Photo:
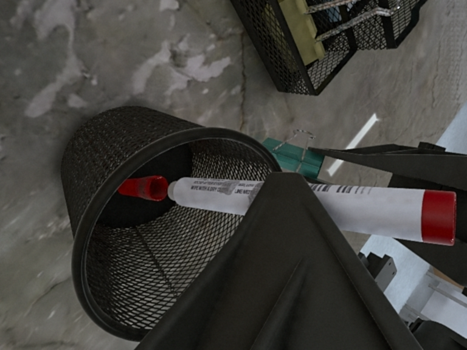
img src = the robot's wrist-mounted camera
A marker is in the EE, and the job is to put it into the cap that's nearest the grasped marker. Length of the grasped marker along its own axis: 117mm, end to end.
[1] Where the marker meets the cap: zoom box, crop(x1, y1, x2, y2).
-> crop(90, 140, 210, 260)
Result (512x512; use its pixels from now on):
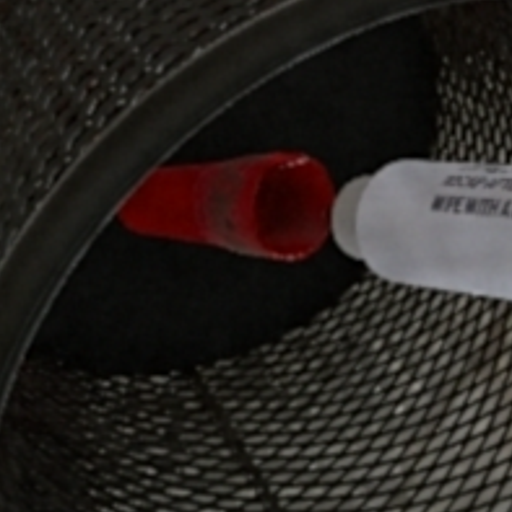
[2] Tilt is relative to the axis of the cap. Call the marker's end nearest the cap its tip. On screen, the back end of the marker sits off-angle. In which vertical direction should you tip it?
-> Up
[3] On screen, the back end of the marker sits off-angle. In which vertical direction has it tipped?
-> Down
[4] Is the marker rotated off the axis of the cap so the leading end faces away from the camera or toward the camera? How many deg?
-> Away, 5.1°
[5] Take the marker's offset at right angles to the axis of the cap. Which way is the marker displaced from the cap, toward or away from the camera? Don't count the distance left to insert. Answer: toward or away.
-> toward
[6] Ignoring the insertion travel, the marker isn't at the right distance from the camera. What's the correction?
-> Move it farther from the camera.
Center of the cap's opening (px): x=294, y=206
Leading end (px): x=325, y=213
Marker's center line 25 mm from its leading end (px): x=464, y=227
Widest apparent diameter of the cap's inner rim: 95 px
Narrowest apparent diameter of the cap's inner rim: 76 px
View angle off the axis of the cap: 39.5°
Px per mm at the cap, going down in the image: 7.6
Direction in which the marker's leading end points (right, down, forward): [-0.76, -0.02, 0.65]
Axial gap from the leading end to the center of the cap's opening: 12.4 mm
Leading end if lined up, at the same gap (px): x=360, y=208
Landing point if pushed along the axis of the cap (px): x=259, y=211
